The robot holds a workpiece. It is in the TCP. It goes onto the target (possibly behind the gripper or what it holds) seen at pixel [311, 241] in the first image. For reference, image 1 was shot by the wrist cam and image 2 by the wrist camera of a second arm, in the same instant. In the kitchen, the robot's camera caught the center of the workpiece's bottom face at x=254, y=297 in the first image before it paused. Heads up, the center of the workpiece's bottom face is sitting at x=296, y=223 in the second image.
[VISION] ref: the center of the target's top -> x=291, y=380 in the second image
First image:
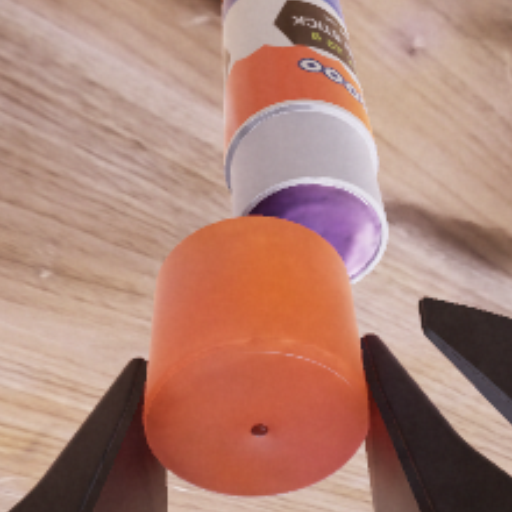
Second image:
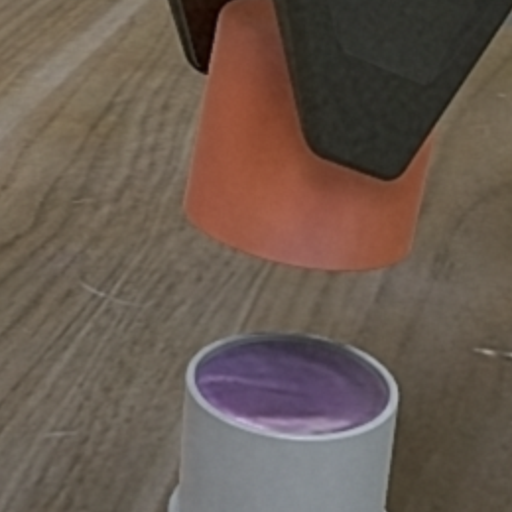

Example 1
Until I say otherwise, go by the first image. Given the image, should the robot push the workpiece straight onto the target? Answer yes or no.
No. Swing the workpiece's tail end 6 degrees further from the camera, pivoting on its leading end. Move the workpiece 9.1 mm to the right and 4.1 mm further from the camera. Then slide it straight on.
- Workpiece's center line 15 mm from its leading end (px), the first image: x=257, y=372
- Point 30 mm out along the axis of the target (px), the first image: x=330, y=391
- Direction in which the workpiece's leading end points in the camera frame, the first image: [-0.10, -0.62, 0.78]
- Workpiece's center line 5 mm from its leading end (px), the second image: x=304, y=184
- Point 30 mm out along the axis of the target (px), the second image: x=314, y=139
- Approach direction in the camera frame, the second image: [-0.03, 0.93, 0.38]
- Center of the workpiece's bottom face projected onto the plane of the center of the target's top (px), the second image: x=285, y=339
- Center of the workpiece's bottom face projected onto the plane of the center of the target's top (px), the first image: x=250, y=226
